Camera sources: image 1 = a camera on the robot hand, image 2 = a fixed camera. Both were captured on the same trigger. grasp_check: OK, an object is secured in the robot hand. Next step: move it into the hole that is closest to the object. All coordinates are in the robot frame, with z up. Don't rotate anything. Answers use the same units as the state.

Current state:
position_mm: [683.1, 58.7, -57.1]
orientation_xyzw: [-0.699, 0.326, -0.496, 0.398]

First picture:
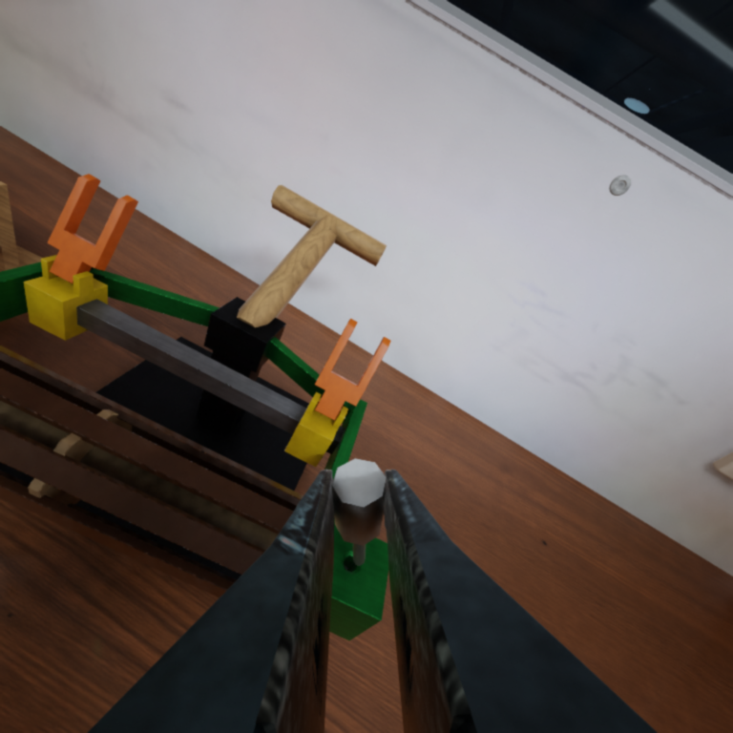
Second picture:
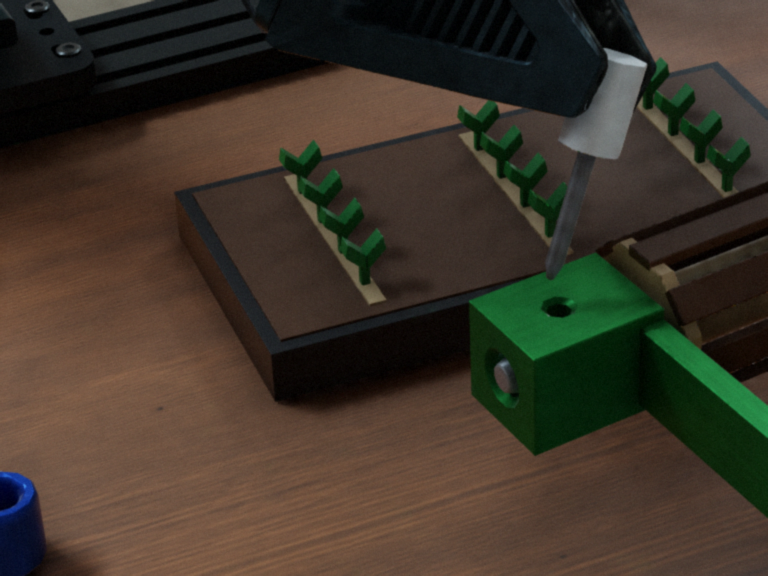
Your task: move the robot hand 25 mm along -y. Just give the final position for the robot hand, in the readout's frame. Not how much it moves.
[683.1, 33.7, -57.1]
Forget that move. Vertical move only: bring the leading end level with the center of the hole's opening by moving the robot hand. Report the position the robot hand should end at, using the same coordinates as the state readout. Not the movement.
[683.1, 58.7, -63.7]
